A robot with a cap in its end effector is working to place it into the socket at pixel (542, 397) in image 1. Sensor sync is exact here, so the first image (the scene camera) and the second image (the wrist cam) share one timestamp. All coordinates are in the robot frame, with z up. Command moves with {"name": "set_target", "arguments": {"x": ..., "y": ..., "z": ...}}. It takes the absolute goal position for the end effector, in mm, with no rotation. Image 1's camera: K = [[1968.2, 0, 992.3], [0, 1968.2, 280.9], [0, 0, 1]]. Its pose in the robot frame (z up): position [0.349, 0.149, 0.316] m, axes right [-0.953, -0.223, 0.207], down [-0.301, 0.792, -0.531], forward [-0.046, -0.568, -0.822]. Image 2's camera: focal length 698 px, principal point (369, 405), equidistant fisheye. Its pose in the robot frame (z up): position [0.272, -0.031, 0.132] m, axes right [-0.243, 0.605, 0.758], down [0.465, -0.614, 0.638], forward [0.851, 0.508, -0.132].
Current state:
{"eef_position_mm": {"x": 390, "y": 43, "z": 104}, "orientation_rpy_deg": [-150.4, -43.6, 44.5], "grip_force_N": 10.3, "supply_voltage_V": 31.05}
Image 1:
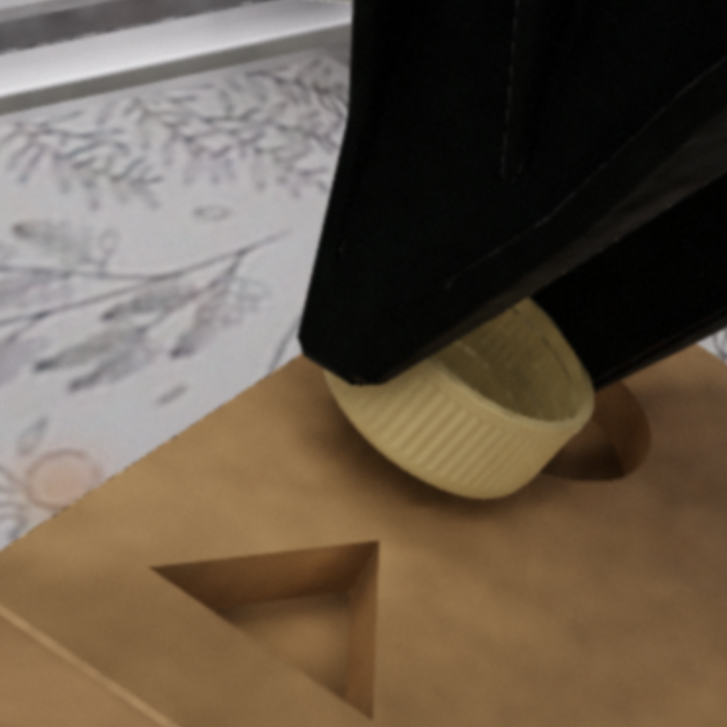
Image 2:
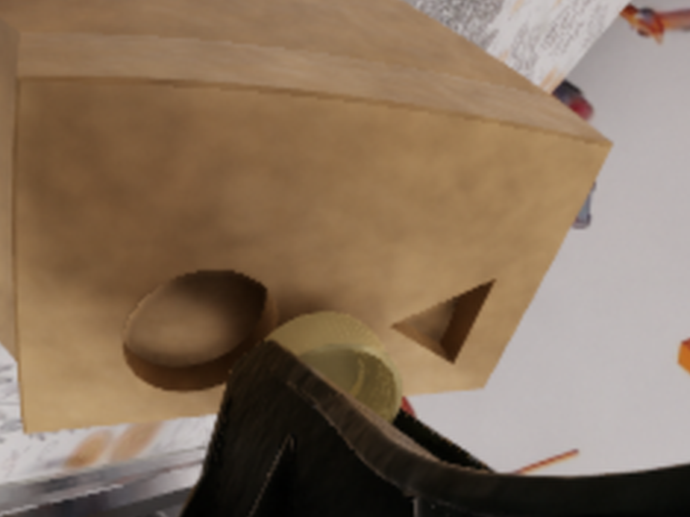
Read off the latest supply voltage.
31.05 V

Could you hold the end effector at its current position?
{"name": "set_target", "arguments": {"x": 390, "y": 43, "z": 104}}
